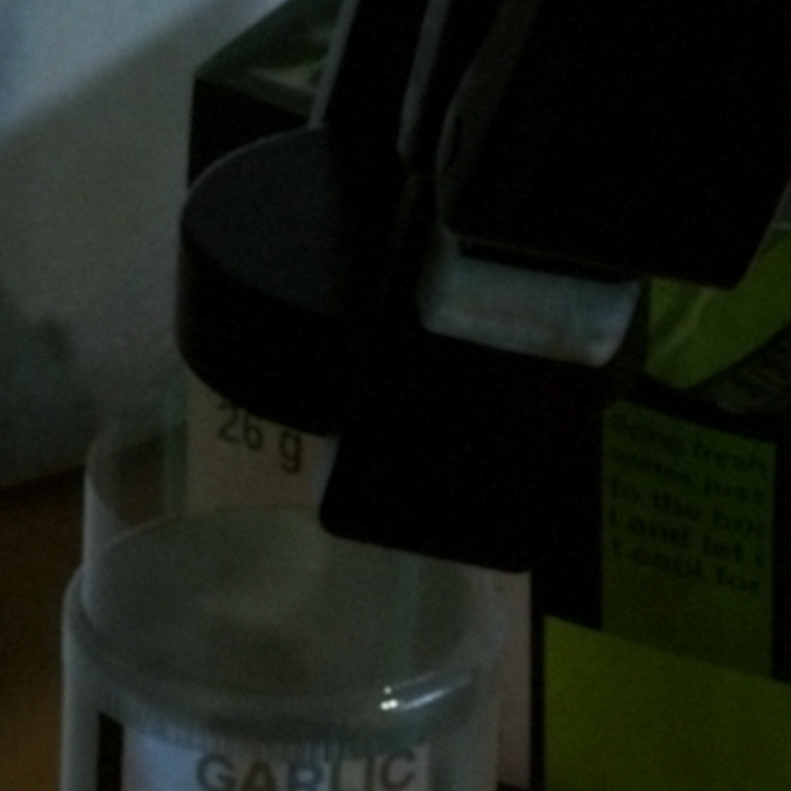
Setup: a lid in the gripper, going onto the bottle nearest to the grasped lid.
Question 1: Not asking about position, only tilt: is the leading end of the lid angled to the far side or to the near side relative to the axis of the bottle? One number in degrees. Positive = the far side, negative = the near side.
1.4

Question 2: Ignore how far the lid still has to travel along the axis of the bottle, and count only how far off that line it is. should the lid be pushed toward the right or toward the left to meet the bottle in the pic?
toward the left

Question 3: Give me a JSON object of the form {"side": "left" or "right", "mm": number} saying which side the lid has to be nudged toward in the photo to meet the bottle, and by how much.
{"side": "left", "mm": 10.6}

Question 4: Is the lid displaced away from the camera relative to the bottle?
Yes

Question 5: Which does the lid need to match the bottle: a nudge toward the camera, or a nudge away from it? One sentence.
It needs a nudge toward the camera.

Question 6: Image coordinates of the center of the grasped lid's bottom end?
(410, 337)

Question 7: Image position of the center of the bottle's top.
(286, 598)

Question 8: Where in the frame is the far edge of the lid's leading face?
(414, 229)

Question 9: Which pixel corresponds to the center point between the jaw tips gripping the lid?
(393, 416)

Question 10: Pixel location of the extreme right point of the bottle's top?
(506, 609)

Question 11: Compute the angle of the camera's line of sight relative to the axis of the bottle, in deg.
61.5 deg

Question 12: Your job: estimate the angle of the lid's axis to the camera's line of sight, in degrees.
62.2 deg

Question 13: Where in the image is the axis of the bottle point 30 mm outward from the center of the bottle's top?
(299, 320)

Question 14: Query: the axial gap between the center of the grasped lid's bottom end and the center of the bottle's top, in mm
28.3 mm

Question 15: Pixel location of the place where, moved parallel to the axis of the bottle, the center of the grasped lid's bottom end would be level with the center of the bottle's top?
(396, 598)

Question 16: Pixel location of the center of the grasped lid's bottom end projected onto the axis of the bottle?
(298, 336)

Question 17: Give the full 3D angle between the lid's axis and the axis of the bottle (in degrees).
1.4 deg
